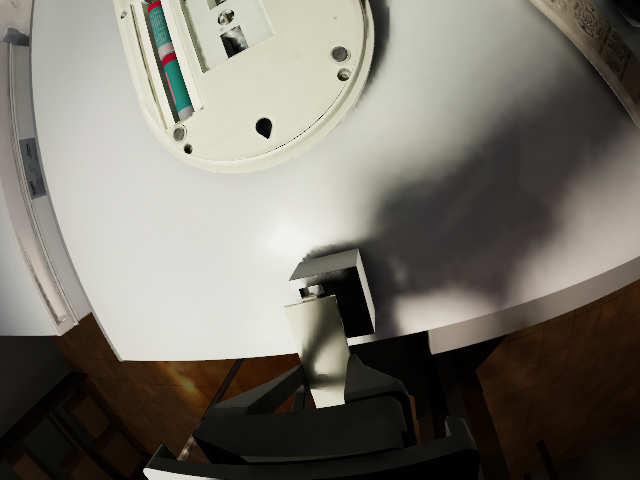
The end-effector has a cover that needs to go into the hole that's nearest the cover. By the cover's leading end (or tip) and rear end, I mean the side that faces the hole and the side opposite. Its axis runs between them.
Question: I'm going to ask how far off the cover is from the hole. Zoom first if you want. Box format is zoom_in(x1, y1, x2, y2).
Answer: zoom_in(260, 240, 360, 340)
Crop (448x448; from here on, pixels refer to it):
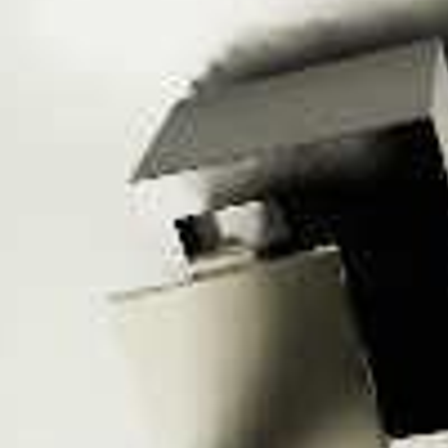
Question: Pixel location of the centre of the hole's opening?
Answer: (234, 240)
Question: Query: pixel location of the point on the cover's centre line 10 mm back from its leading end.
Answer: (224, 280)
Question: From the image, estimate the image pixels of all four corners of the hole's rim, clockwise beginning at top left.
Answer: (171, 219), (275, 197), (296, 262), (194, 281)
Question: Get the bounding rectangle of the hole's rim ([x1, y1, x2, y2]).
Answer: [171, 197, 296, 281]
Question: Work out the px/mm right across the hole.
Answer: 7.4
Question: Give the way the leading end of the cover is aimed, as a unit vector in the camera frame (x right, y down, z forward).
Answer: [0.10, -0.09, 0.99]
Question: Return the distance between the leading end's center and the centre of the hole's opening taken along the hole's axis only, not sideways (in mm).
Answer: 7
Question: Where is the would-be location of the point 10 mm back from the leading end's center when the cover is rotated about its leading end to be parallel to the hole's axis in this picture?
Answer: (219, 295)
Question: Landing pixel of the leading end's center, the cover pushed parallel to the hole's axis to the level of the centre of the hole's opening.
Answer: (244, 230)
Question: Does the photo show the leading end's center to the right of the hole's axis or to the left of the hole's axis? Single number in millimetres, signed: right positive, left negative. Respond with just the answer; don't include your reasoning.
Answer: +1
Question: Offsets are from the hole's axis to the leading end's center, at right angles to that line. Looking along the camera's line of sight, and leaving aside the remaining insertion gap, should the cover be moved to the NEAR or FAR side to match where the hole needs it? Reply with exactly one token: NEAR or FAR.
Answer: FAR
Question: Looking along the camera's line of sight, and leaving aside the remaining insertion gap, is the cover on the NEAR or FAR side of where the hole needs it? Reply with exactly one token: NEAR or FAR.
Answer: NEAR
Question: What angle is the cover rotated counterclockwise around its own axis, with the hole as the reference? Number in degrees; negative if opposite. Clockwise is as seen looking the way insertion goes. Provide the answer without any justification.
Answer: -1
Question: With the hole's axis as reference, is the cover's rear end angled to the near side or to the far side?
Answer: near side
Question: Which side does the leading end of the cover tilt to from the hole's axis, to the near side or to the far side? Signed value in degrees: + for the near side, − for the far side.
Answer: -13
